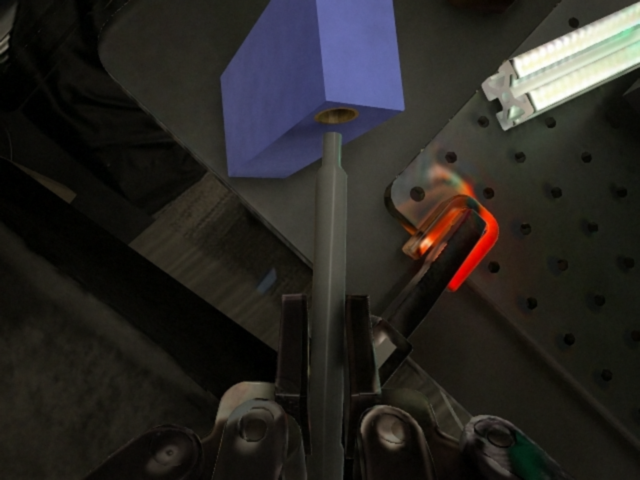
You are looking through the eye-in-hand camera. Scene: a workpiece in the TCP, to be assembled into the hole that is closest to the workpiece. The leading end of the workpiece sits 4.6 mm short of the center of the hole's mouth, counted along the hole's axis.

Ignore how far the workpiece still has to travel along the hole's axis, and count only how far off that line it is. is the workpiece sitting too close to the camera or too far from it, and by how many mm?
too far from the camera, 3.9 mm
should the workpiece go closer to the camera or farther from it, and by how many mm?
closer to the camera, 3.9 mm
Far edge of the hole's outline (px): (337, 122)
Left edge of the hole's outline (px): (318, 118)
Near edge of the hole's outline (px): (336, 109)
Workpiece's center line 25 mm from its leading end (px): (330, 212)
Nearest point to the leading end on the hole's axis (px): (338, 130)
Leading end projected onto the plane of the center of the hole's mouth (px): (330, 121)
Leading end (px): (332, 135)
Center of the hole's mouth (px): (336, 116)
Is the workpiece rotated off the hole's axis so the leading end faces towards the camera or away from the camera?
Away
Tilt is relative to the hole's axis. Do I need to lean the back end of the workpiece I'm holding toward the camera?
No.
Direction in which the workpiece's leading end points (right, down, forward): [0.03, -0.99, 0.10]
